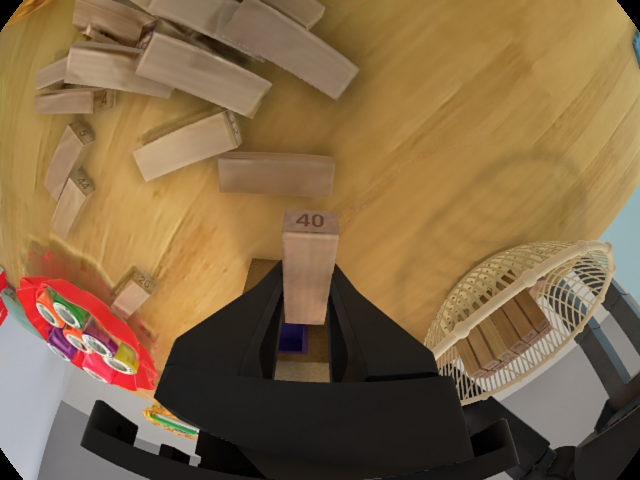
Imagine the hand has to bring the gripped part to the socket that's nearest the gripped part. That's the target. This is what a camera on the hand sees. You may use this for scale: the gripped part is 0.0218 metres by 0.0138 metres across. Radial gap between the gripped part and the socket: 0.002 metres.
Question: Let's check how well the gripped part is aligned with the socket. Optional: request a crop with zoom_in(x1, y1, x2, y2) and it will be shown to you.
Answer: zoom_in(180, 150, 430, 400)
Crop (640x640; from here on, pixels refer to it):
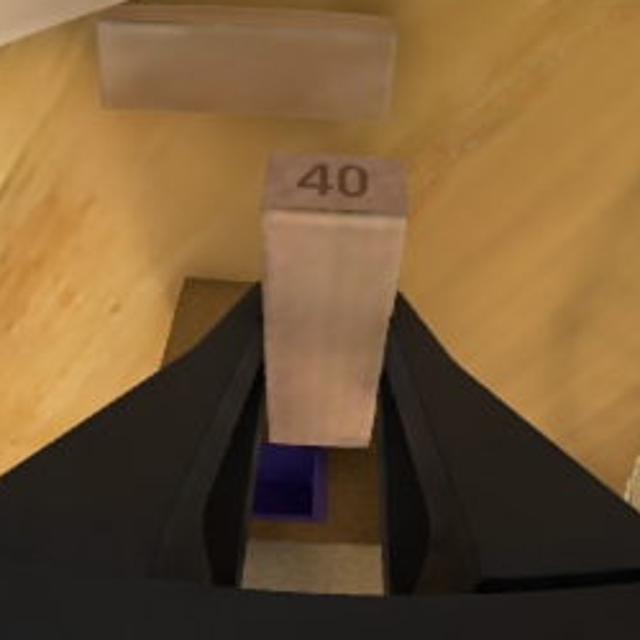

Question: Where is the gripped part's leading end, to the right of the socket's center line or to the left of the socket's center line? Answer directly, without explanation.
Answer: Right

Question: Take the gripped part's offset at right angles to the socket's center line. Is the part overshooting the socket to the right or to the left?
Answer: right

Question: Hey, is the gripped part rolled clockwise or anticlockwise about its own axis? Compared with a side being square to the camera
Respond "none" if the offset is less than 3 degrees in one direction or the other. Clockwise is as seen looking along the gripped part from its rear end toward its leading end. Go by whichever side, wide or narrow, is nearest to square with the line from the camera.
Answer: none

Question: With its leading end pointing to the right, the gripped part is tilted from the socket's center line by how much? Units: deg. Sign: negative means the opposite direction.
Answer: 2

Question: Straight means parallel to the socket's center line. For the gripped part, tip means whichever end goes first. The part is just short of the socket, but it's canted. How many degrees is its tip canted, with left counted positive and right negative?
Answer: -2°

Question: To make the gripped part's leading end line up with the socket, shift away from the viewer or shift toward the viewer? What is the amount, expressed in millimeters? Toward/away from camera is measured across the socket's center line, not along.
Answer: 12.4 mm toward

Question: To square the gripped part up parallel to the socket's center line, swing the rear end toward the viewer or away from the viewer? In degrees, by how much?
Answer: 8 degrees away

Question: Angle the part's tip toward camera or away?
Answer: toward

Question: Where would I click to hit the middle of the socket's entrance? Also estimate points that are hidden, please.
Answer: [257, 478]

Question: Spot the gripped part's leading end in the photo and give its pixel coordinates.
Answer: [319, 420]

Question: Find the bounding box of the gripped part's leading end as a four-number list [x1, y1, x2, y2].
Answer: [269, 393, 368, 448]

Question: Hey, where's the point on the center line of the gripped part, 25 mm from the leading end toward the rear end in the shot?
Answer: [324, 351]

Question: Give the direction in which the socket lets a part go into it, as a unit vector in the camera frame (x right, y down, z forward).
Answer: [-0.11, 0.82, 0.55]

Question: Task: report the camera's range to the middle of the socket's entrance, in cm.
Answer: 14.8 cm

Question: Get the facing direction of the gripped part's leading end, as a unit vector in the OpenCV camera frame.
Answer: [-0.08, 0.75, 0.66]

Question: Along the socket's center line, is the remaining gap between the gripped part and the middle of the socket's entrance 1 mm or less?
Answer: No

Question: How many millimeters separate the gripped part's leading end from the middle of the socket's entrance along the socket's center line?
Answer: 6.6 mm

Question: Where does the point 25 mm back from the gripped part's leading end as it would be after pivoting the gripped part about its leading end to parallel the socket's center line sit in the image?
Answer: [329, 339]

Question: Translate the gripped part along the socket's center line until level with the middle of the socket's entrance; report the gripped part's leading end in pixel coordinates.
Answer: [317, 438]
